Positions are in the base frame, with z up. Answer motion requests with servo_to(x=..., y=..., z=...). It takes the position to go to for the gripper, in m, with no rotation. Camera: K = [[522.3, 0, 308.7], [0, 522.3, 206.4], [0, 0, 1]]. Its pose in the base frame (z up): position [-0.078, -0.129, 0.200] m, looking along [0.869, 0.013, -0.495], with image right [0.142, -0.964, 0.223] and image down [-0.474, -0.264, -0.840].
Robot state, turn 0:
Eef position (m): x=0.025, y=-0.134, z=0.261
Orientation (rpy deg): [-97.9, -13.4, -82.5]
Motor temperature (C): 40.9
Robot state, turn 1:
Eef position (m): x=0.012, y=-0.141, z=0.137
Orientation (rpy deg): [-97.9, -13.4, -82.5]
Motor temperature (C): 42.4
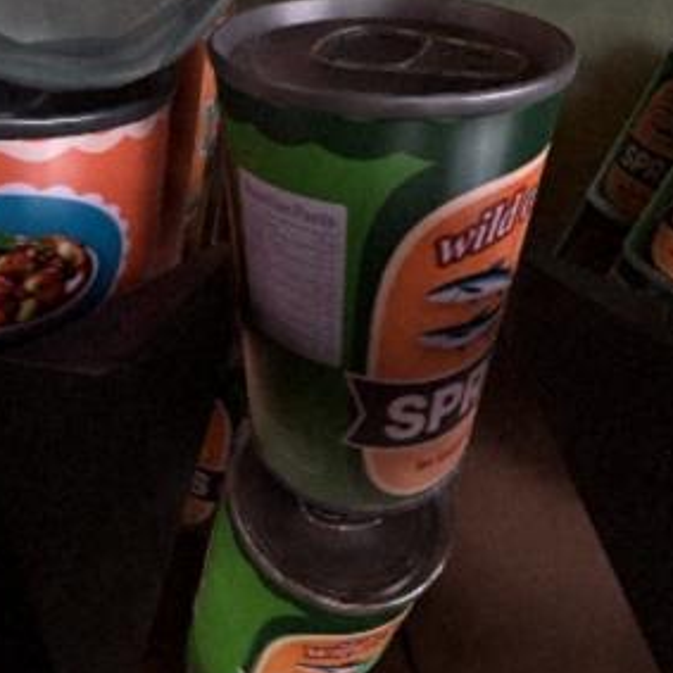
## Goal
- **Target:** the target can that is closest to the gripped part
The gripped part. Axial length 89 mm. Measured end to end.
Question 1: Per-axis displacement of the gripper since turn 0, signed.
x=-0.013, y=-0.007, z=-0.124
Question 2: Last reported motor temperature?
42.4 C
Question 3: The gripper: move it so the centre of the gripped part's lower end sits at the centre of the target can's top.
servo_to(x=-0.001, y=-0.141, z=0.128)
